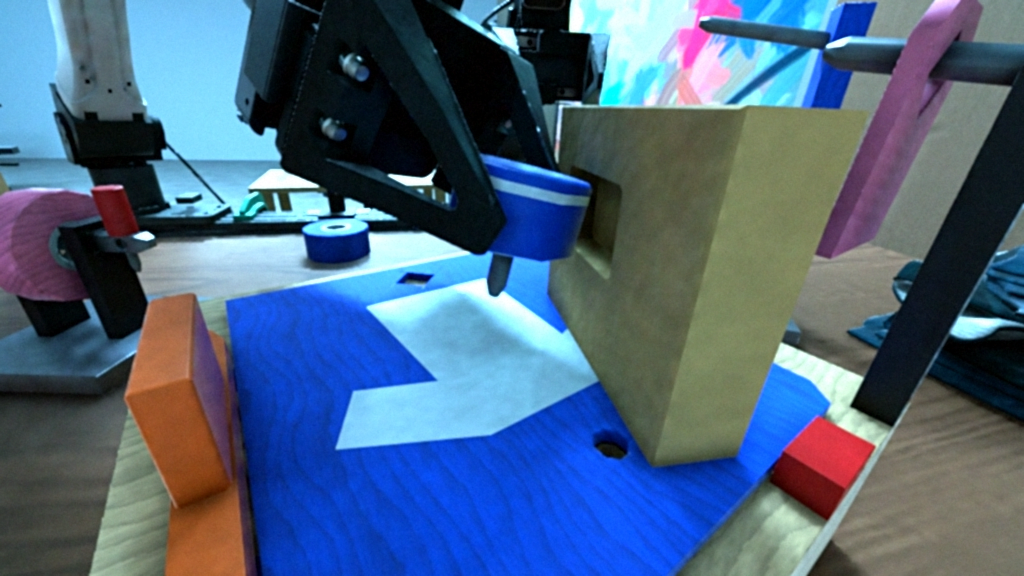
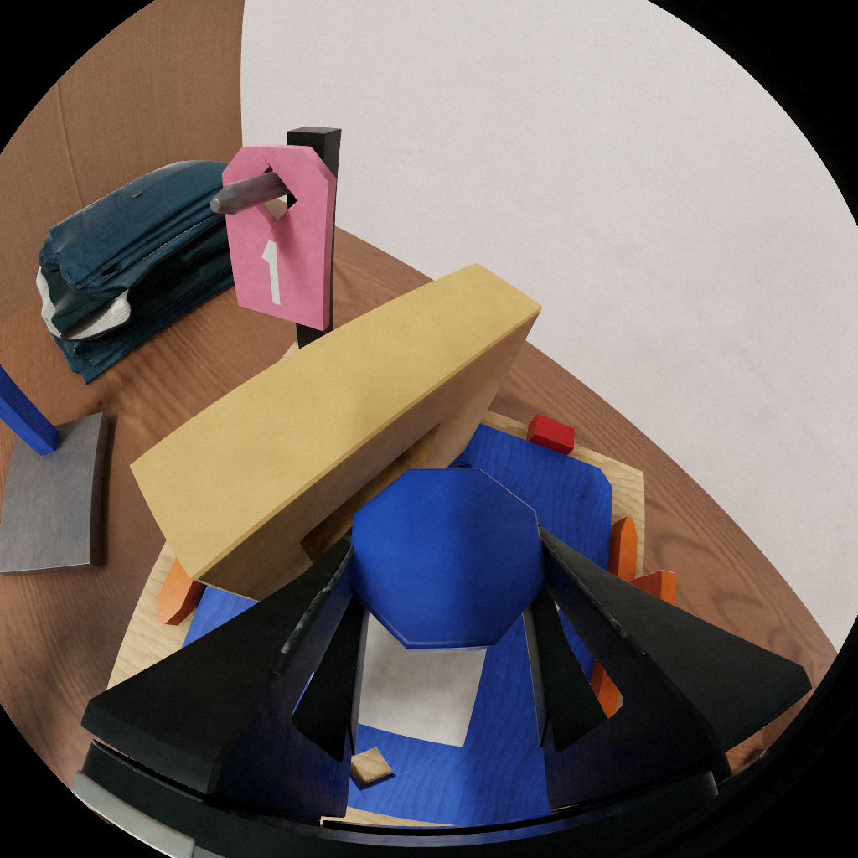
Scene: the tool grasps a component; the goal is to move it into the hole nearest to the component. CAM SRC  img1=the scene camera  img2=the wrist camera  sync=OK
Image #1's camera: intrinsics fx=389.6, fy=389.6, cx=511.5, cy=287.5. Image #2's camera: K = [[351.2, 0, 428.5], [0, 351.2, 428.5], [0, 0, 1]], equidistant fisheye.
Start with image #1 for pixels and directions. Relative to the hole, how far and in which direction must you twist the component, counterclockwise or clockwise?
Twist it 3° clockwise.
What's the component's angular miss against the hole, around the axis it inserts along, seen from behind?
3 degrees counterclockwise
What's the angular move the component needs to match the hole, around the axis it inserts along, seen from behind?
3 degrees clockwise
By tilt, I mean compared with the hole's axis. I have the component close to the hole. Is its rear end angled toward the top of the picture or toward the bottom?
Top
